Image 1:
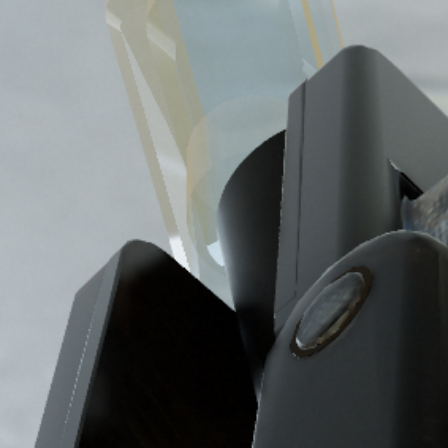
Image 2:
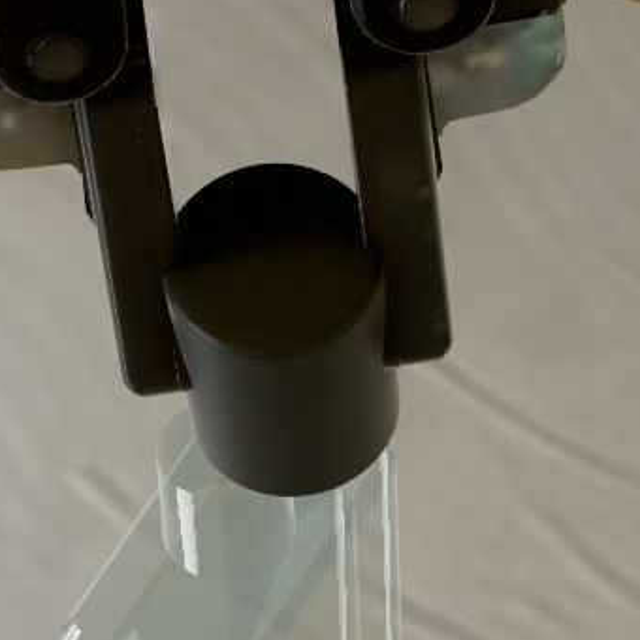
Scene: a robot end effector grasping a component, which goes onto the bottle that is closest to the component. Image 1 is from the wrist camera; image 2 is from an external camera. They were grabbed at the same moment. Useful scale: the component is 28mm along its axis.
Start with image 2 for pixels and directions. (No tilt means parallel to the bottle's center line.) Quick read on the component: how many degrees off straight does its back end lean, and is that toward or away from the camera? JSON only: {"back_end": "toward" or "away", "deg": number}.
{"back_end": "toward", "deg": 15}
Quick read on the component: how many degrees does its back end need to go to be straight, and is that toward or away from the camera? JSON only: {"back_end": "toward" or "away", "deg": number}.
{"back_end": "away", "deg": 15}
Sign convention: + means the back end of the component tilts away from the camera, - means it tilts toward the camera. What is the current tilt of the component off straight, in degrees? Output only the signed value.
-15
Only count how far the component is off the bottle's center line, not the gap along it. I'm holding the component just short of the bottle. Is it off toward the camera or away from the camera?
It's off toward the camera.
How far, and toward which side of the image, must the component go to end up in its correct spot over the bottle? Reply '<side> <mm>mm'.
left 6.7mm
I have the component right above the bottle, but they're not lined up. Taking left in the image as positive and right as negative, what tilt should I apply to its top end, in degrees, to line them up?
-3°
